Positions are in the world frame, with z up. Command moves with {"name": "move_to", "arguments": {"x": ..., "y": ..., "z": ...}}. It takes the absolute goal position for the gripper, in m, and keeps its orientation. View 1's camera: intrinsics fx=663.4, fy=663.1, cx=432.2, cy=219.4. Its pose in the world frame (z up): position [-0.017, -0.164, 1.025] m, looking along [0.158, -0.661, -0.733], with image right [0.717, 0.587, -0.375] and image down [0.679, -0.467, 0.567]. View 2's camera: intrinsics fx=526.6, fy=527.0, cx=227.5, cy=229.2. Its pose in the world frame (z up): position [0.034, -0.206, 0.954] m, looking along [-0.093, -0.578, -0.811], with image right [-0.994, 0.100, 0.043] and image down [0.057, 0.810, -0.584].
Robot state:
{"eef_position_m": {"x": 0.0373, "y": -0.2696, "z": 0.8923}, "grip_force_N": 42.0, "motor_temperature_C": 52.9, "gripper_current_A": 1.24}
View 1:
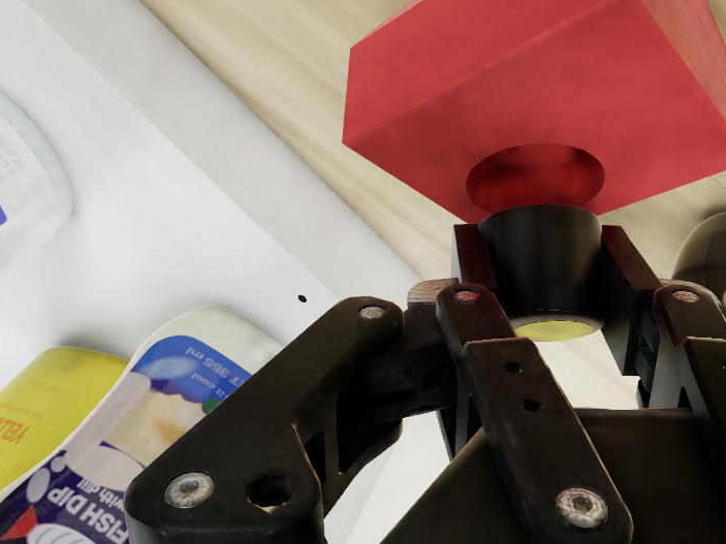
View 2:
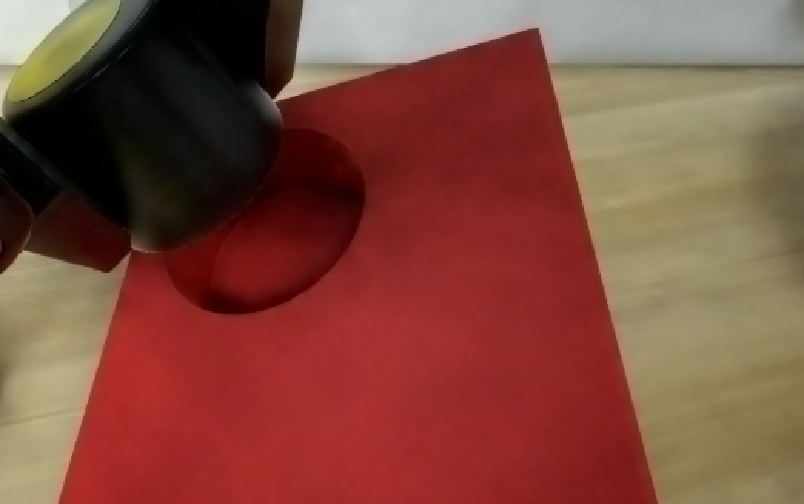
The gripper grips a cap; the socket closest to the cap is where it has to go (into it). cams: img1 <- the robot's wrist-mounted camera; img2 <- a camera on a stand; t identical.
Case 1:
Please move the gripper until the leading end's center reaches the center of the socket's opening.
{"name": "move_to", "arguments": {"x": 0.0281, "y": -0.2628, "z": 0.8888}}
